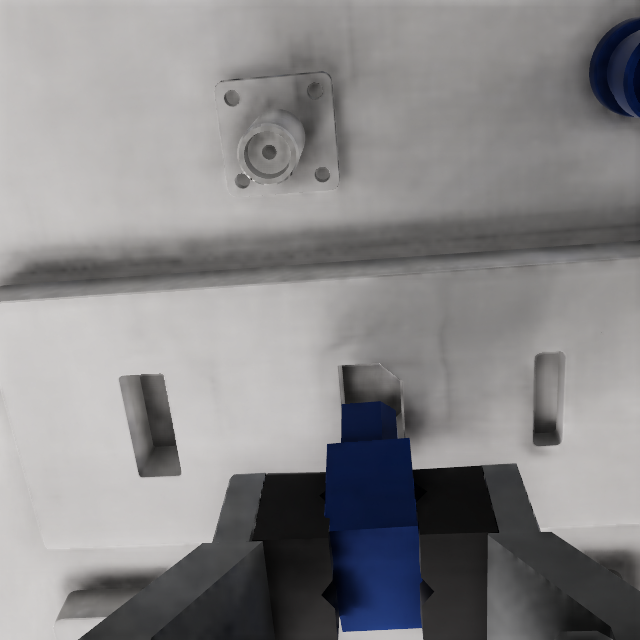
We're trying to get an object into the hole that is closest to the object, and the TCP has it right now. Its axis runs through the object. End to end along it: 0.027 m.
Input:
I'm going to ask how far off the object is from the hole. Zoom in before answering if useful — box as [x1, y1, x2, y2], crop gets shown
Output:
[220, 300, 540, 620]
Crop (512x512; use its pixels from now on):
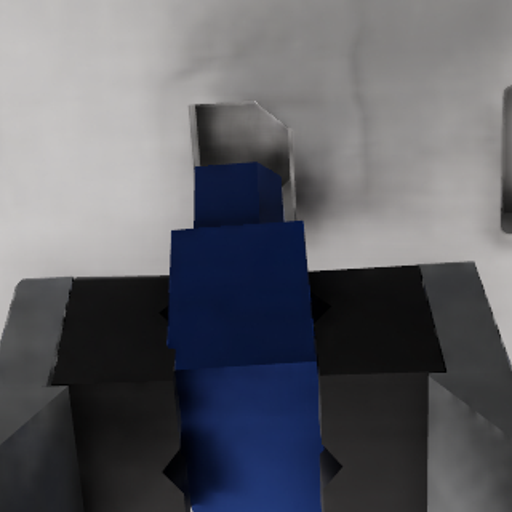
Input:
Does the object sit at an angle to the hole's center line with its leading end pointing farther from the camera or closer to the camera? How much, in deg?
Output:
closer, 12 deg
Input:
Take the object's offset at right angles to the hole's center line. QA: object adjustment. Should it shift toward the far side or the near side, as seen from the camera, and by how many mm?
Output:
Near side, 2.1 mm
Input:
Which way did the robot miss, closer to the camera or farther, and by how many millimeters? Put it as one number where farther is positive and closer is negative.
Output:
+2.1 mm
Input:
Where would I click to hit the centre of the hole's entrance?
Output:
(244, 184)
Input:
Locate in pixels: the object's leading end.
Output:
(244, 226)
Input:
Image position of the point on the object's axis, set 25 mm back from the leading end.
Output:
(251, 434)
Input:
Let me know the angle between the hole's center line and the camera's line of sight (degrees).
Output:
30 deg
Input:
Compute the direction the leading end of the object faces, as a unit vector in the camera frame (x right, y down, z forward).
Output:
[0.03, -0.56, 0.83]
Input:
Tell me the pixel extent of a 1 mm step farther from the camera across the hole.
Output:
8.5
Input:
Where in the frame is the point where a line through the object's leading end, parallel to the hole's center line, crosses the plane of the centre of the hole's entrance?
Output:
(243, 202)
